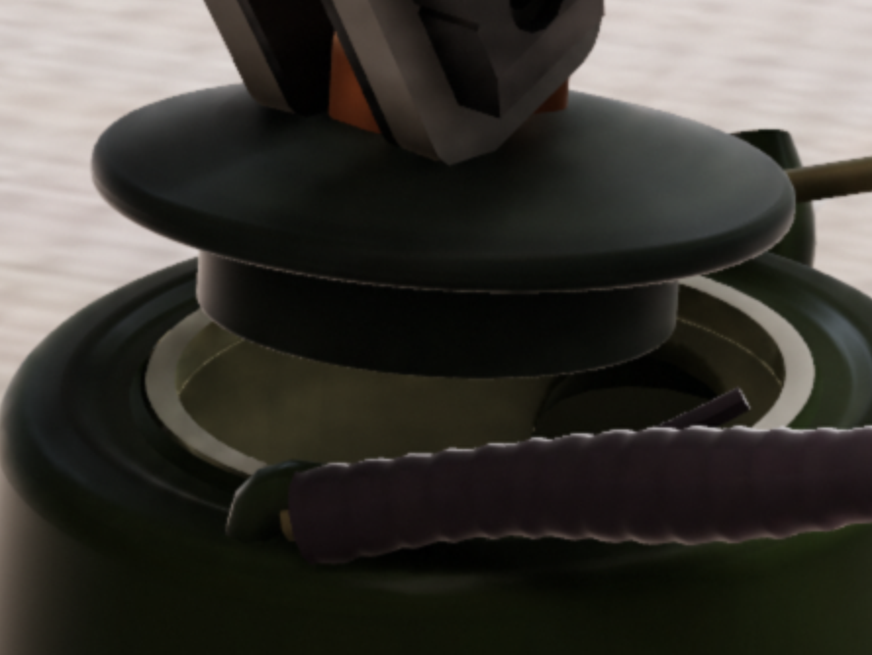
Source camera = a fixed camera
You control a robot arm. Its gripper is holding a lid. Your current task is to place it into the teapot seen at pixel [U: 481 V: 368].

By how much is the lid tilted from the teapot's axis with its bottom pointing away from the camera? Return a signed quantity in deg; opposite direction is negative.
-6.3
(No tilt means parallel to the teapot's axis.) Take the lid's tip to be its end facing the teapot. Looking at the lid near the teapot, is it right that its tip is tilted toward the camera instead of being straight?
Yes
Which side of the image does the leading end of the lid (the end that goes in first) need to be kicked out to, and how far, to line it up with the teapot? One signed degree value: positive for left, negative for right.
-4.2°
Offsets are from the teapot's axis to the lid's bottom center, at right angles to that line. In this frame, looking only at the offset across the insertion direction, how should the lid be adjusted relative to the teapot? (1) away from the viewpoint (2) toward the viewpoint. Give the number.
1
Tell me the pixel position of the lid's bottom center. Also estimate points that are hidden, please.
(436, 309)
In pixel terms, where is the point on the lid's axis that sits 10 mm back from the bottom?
(443, 199)
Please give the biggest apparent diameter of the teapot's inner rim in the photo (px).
609 px
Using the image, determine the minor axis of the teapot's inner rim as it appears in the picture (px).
239 px
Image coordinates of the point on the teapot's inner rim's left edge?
(173, 372)
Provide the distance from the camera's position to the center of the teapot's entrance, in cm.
54.4 cm
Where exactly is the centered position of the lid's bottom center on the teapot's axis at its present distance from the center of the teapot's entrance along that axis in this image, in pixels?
(480, 302)
